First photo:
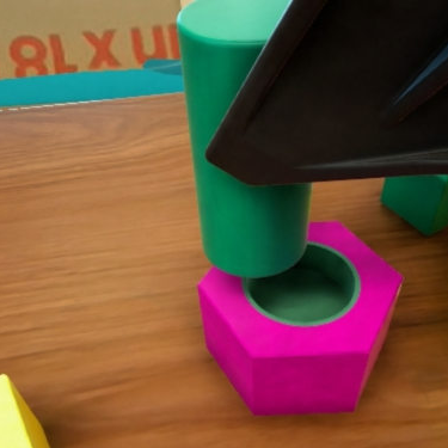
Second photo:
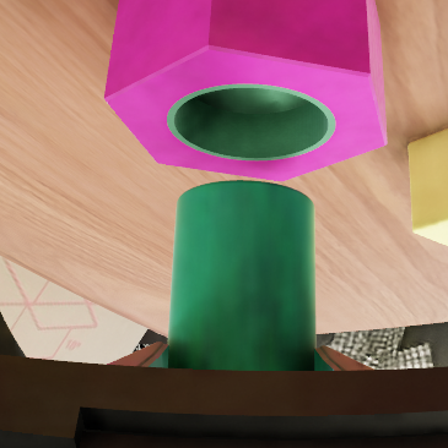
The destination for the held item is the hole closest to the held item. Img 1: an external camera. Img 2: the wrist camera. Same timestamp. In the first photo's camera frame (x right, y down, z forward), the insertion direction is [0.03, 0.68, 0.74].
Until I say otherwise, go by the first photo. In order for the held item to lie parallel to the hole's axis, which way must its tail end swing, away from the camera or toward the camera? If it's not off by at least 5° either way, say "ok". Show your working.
Leading end at (254, 241)
50 mm back along its center line: (249, 66)
If it were straight, that would be at (251, 65)
The difference has a component of 0.5 px toward the camera
At about 2.07 px/mm, that's 0.5 / 2.07 = 0.2 mm
Its tail end leans asin(0.2 / 50) = 0° that way
Answer: ok
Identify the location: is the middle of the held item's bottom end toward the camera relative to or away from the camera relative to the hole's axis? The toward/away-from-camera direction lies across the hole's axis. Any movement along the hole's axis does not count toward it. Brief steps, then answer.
The first photo: leading end at (254, 241), hole at (300, 279)
The second photo: leading end at (245, 204), hole at (251, 125)
Let g be the gap along the axis, d the offset away from the first photo's camera, and s the offset to the right in the first photo
s ≈ -13.8 mm
In the first photo it looks 9.8 mm out along the axis: 0.69 g + 0.72 d + 0.05 s = 9.8
In the second photo it looks -0.5 mm across the axis (right is positive): -0.99 d - 0.17 s = -0.5
Solving: g = 12.2 mm, d = 2.9 mm
Answer: away
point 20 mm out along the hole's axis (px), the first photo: (304, 228)
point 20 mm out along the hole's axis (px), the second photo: (247, 215)
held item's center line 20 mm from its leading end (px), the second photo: (242, 293)
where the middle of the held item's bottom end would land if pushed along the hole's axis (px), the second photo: (247, 154)
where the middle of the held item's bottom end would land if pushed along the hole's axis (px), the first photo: (254, 271)
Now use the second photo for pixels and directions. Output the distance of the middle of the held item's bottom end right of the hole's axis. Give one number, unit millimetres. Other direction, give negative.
-0.5
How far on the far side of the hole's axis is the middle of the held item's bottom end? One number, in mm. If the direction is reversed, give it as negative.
14.1
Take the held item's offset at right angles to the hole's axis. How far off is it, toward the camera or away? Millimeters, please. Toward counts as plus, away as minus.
-14.1 mm
